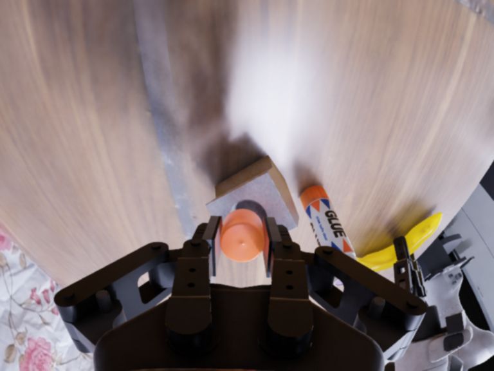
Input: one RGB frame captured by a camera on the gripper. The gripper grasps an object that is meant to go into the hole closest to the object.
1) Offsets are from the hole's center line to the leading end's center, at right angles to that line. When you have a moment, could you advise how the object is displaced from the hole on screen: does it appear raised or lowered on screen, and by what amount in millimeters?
Lowered, 2.1 mm
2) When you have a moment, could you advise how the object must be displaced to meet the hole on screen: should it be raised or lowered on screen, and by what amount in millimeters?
Raised, 2.1 mm
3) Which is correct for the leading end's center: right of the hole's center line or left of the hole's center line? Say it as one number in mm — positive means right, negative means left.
-0.2
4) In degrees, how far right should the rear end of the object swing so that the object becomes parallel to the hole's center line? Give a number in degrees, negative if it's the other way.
-15
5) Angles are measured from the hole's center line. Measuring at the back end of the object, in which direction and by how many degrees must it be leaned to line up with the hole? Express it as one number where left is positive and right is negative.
+15°
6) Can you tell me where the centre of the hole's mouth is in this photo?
(248, 218)
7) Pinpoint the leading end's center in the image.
(242, 228)
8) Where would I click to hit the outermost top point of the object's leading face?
(242, 208)
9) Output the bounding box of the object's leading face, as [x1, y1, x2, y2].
[222, 208, 262, 246]
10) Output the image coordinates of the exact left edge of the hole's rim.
(229, 216)
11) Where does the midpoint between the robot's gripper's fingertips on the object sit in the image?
(242, 235)
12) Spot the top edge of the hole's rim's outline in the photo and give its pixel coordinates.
(248, 199)
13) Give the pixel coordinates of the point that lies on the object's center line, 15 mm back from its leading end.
(242, 236)
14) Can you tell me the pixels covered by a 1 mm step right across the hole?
1.3
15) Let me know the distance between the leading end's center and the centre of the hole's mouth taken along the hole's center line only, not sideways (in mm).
14.5
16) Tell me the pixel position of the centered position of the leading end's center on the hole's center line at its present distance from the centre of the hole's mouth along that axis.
(242, 225)
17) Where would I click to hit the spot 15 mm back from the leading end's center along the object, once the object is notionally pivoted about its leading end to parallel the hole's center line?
(236, 236)
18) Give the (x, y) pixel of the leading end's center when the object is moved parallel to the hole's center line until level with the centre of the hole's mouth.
(248, 220)
